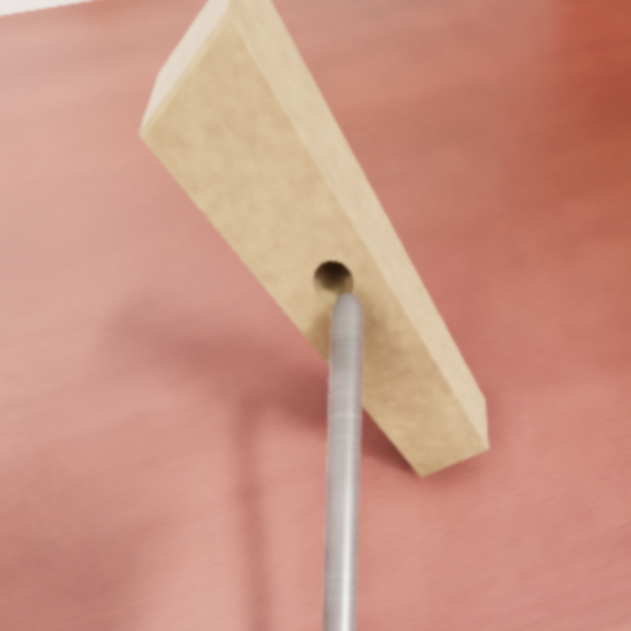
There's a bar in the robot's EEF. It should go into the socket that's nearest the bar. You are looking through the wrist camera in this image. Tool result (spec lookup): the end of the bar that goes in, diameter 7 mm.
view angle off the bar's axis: 50 deg
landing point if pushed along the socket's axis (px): (348, 292)
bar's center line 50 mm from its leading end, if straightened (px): (334, 499)
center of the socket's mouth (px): (333, 283)
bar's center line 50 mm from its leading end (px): (341, 536)
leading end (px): (347, 301)

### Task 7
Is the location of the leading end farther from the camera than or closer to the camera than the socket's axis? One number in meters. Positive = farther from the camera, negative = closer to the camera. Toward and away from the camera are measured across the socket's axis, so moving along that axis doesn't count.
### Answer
0.0013

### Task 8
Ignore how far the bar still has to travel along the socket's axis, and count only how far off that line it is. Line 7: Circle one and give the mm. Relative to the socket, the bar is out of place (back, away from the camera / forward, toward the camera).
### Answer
Back, away from the camera, 1.3 mm

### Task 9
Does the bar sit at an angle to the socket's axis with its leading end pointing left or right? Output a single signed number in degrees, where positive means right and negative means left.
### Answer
-3

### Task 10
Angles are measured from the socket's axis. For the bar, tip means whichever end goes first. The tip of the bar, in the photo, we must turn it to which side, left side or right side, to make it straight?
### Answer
right

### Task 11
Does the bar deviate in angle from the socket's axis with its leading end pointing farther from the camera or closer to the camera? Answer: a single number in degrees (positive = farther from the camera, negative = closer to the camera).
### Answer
-16

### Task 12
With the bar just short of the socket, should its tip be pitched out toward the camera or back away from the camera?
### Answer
Back away from the camera
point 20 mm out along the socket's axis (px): (327, 353)
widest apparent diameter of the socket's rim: 44 px
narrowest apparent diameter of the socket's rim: 40 px
